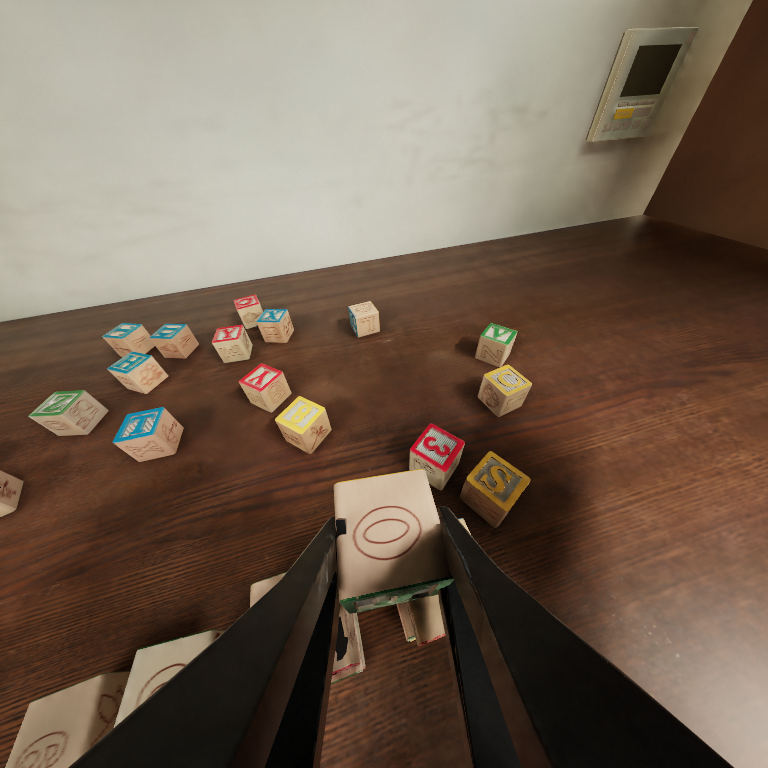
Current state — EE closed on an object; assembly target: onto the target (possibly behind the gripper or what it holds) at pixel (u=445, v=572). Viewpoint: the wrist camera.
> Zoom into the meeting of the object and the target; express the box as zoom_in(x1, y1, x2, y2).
zoom_in(240, 410, 550, 720)
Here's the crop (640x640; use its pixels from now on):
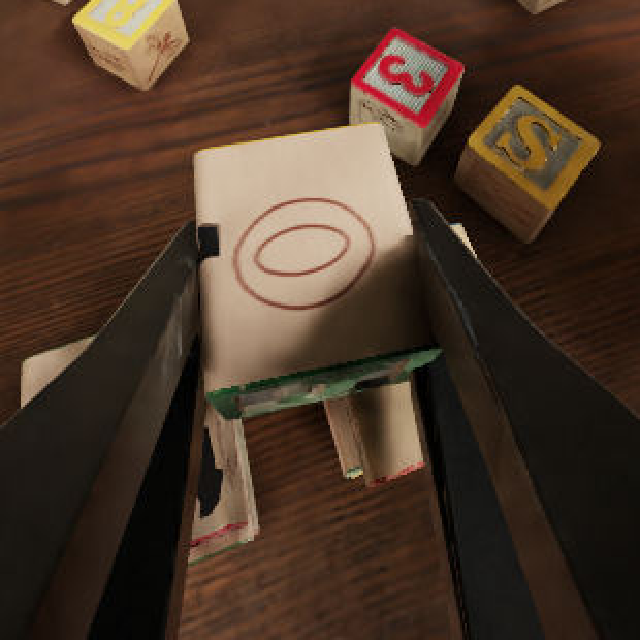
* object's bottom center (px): x=303, y=292
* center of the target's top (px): x=424, y=335
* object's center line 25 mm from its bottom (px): x=306, y=247
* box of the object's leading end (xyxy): [212, 191, 412, 422]
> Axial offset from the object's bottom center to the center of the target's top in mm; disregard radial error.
Can't tell exactly when looking along the axis: probably 0 to 7 mm. A look from the side would settle it.
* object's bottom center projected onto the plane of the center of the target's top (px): x=304, y=297
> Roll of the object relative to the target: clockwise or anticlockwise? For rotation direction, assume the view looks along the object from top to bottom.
clockwise
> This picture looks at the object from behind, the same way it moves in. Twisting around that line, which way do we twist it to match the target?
Counterclockwise.
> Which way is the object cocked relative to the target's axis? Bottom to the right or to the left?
left
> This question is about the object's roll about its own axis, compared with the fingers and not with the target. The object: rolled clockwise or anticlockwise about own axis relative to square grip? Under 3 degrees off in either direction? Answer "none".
anticlockwise
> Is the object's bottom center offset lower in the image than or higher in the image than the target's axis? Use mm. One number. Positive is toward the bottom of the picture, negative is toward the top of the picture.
-5.8
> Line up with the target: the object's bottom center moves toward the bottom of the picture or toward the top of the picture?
down
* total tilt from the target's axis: 3 degrees
